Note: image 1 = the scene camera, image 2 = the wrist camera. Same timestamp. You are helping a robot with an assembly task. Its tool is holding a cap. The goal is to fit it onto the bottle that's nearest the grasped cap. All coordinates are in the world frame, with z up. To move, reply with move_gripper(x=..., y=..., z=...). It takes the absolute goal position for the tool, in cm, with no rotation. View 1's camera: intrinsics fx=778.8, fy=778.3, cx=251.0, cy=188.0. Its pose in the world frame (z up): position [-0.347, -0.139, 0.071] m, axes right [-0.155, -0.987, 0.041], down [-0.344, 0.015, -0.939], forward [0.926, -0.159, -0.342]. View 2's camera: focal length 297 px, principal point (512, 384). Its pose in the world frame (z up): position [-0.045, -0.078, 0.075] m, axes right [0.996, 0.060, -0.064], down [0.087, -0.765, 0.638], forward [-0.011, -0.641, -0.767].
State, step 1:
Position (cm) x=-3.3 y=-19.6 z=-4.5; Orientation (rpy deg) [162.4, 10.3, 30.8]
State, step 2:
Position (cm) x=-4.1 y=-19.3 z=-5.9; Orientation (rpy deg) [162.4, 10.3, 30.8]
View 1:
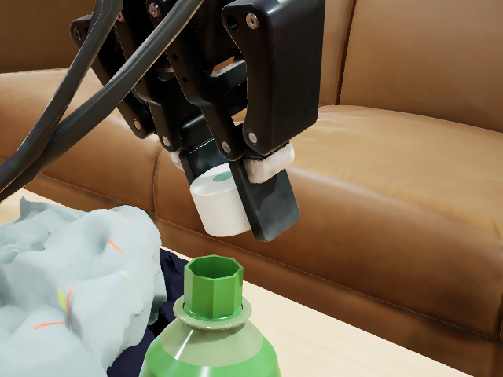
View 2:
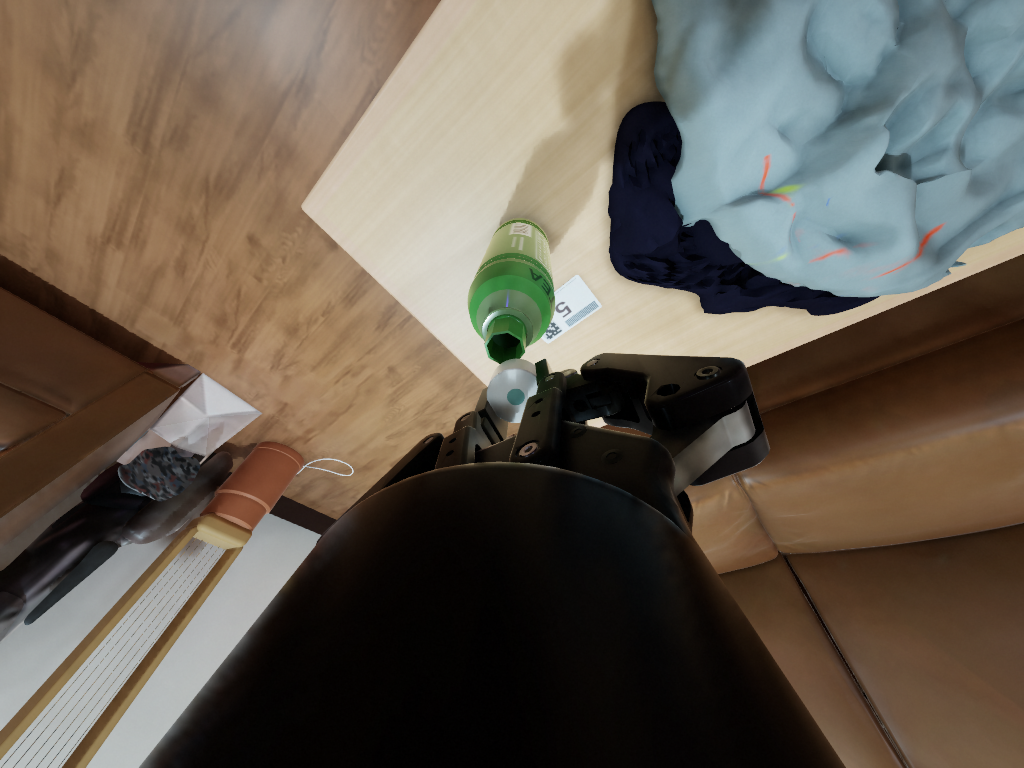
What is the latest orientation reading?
[162.4, 10.3, 30.8]
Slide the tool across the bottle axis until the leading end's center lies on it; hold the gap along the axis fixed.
move_gripper(x=-5.0, y=-18.2, z=-5.9)
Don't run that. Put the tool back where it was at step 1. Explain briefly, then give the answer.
Now at x=-4.1 y=-19.3 z=-5.9
Move by x=0.8 y=-0.3 z=1.4
x: -4.1 + 0.8 = -3.3
y: -19.3 - 0.3 = -19.6
z: -5.9 + 1.4 = -4.5
Answer: move_gripper(x=-3.3, y=-19.6, z=-4.5)
